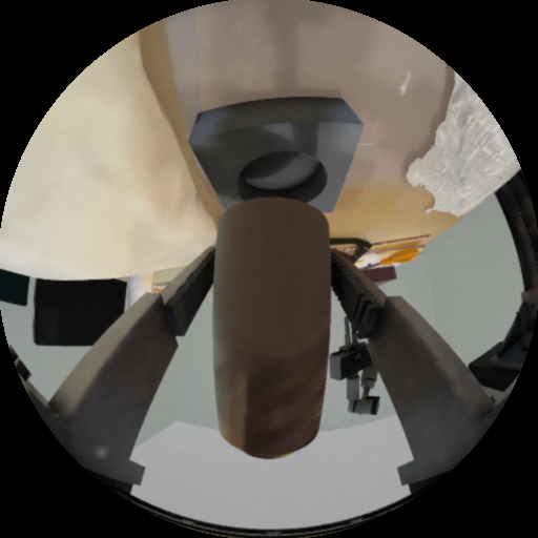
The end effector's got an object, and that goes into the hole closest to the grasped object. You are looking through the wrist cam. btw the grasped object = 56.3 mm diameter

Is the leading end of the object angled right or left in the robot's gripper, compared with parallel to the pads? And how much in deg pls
0°

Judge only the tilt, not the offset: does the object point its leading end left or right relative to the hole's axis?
Right

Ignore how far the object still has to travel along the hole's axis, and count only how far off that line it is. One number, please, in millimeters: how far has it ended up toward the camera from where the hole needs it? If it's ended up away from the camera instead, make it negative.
+7.3 mm

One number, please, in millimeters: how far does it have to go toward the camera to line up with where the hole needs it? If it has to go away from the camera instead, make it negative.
-7.3 mm

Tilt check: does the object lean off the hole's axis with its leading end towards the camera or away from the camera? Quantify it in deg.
Away, 1°

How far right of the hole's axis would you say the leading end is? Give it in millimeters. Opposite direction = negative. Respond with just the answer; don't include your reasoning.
-8.6

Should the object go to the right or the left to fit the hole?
It should go to the right.
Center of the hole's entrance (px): [282, 185]
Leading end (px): [273, 228]
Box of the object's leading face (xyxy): [218, 195, 328, 248]
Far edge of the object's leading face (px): [277, 248]
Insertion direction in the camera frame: [-0.09, -0.96, 0.26]
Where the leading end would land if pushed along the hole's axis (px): [267, 179]
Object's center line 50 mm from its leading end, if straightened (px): [284, 329]
